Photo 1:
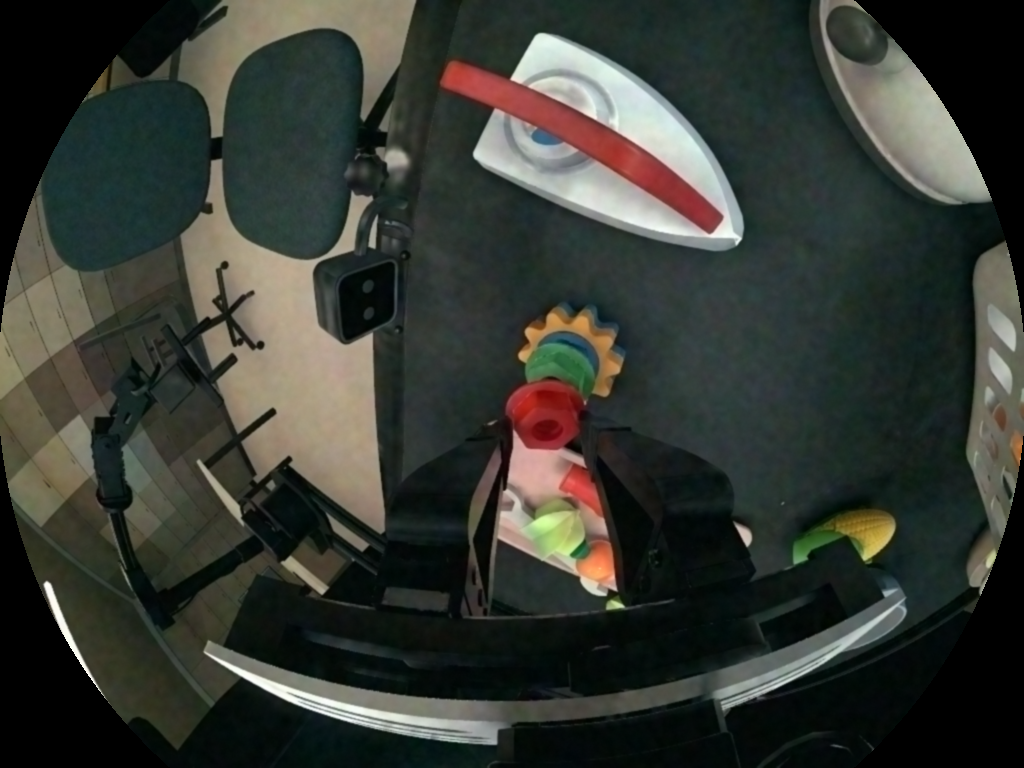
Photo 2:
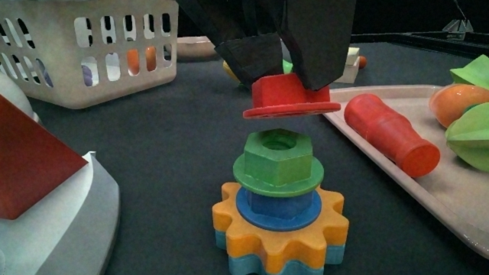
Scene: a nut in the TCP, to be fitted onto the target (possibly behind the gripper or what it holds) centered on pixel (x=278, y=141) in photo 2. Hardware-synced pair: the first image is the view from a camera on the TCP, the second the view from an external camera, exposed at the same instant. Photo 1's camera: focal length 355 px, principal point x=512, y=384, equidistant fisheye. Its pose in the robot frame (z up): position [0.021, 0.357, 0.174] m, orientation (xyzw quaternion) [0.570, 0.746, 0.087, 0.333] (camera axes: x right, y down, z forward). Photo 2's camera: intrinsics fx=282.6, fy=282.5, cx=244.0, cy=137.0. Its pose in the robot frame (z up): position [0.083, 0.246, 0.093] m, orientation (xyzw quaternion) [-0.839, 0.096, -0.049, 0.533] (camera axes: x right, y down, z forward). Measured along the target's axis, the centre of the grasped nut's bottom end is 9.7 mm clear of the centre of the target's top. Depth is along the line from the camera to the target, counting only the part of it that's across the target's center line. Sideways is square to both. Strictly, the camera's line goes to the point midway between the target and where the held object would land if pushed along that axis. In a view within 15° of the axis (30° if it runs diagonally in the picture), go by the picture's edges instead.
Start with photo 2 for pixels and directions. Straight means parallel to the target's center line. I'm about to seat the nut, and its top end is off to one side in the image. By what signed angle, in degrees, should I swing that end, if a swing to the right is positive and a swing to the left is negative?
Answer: 6.5°
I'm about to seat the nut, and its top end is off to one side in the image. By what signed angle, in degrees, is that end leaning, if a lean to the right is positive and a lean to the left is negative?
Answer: -6.5°
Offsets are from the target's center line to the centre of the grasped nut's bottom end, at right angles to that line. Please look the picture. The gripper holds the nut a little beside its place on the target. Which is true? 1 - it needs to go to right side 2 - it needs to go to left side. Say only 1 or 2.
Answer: 2
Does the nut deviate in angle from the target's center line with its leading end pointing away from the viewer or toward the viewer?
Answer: toward
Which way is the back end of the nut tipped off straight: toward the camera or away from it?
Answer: The back end is tipped away from the camera.
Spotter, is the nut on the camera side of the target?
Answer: No
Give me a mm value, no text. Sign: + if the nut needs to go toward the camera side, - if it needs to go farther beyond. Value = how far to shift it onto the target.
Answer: 2.8
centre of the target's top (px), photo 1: x=551, y=388
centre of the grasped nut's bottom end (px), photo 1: x=545, y=409
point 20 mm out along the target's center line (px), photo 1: x=536, y=414
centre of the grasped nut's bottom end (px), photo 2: x=290, y=114
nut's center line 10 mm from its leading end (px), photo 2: x=288, y=87
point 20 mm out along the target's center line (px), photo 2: x=280, y=88
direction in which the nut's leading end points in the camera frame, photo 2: [0.07, 1.00, 0.02]
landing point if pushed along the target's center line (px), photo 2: x=289, y=139
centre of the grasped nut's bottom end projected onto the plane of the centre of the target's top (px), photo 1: x=552, y=397
